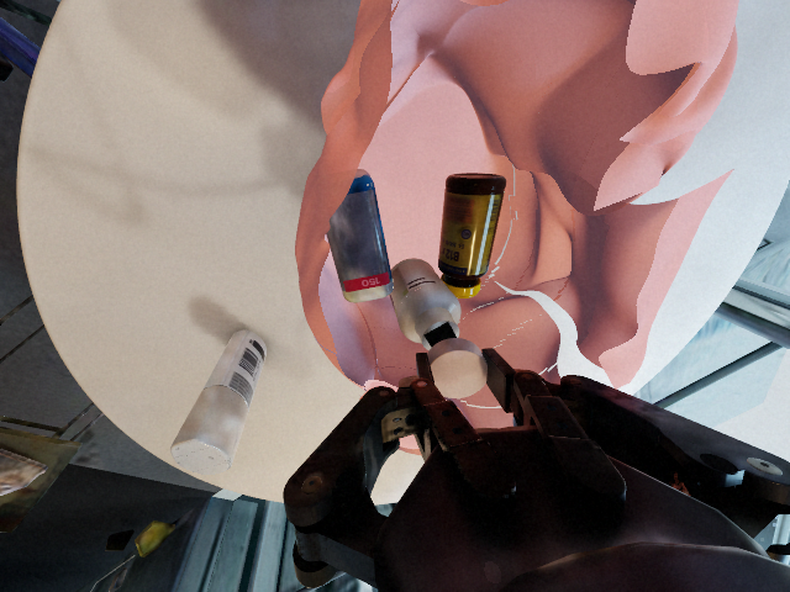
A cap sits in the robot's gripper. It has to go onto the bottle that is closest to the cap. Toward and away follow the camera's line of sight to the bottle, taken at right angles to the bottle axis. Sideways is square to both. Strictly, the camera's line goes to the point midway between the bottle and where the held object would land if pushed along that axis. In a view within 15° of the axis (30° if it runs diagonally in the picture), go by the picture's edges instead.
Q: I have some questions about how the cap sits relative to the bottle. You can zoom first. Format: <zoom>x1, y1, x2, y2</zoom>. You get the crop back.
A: <zoom>380, 300, 510, 430</zoom>
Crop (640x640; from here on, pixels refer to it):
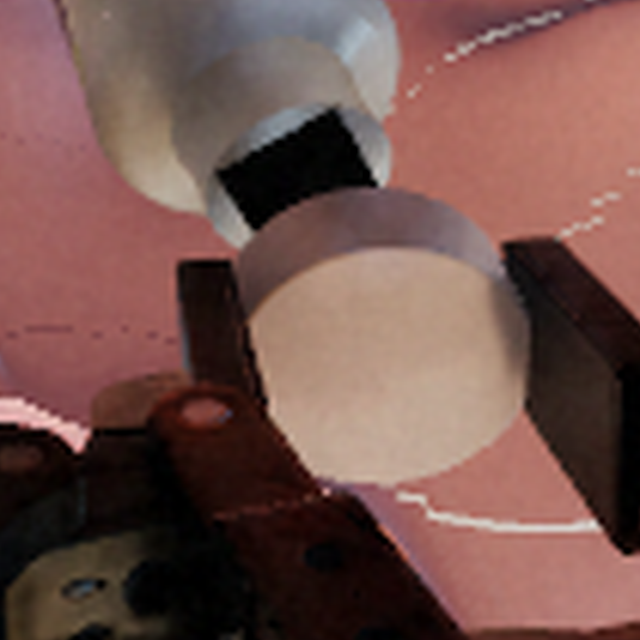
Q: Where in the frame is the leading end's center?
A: (362, 306)
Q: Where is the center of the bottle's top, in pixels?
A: (299, 182)
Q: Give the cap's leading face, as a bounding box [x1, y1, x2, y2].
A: [220, 187, 505, 415]
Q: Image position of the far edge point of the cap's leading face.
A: (412, 405)
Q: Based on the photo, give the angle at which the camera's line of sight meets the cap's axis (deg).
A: 40°
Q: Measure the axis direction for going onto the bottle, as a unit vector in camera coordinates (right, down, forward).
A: [-0.20, -0.51, 0.83]
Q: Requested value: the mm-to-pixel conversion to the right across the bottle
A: 6.5
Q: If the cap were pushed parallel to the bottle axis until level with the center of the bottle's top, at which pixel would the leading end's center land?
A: (294, 181)
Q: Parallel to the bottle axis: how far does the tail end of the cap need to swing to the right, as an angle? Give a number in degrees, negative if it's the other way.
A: 8
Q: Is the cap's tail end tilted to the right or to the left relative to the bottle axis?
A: Left
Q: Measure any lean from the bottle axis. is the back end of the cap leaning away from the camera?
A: no
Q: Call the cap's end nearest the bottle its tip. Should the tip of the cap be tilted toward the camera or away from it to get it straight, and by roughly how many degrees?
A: Toward the camera, 13°
